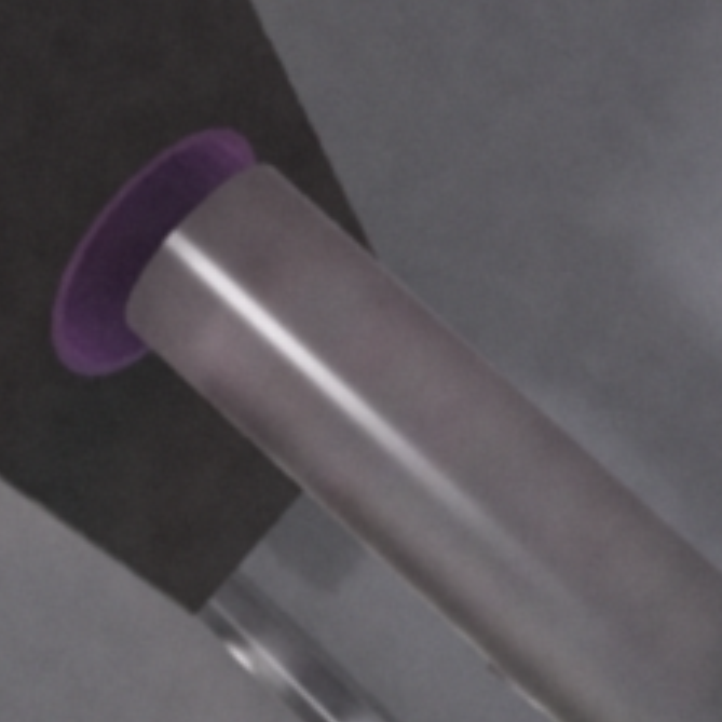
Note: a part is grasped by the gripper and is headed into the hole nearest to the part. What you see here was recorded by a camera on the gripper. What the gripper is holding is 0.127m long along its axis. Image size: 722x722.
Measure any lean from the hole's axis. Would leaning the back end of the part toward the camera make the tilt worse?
No

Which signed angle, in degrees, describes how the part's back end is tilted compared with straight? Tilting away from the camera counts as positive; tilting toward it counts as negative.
+11°

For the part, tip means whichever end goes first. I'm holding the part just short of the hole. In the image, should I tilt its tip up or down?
Down

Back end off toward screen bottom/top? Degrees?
Toward screen bottom, 4°

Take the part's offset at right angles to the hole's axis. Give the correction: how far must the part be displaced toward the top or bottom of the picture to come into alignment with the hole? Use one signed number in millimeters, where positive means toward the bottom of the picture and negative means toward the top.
+3.1 mm

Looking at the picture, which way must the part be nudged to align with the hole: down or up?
Down

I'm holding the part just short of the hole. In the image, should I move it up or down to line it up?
down

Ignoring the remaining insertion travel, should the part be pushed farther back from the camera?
Yes.

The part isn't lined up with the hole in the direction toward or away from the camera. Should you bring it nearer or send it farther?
Farther

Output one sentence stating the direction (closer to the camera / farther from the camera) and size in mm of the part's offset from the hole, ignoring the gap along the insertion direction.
The part is 2.6 mm closer to the camera.
